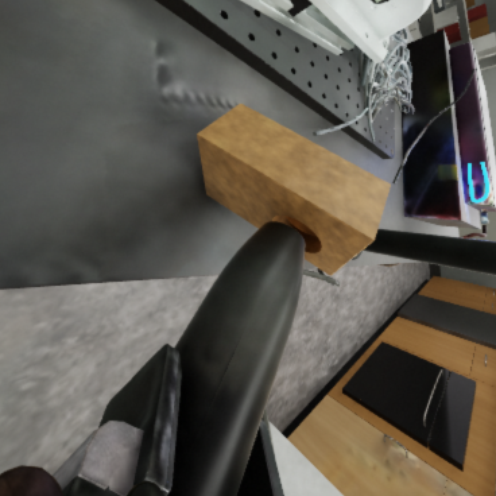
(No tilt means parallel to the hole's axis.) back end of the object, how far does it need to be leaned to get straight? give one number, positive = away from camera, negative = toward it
+1.9°

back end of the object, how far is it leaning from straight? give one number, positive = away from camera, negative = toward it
-1.9°

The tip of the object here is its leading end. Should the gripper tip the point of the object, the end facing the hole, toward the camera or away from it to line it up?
Toward the camera

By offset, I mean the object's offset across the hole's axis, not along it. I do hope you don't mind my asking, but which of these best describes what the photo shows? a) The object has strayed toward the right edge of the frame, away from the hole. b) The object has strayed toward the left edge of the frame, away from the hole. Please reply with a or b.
b

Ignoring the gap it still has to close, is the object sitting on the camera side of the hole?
Yes

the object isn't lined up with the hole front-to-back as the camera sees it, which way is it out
forward, toward the camera

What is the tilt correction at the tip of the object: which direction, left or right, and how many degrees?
Right, 6.6°

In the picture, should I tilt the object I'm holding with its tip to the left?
No
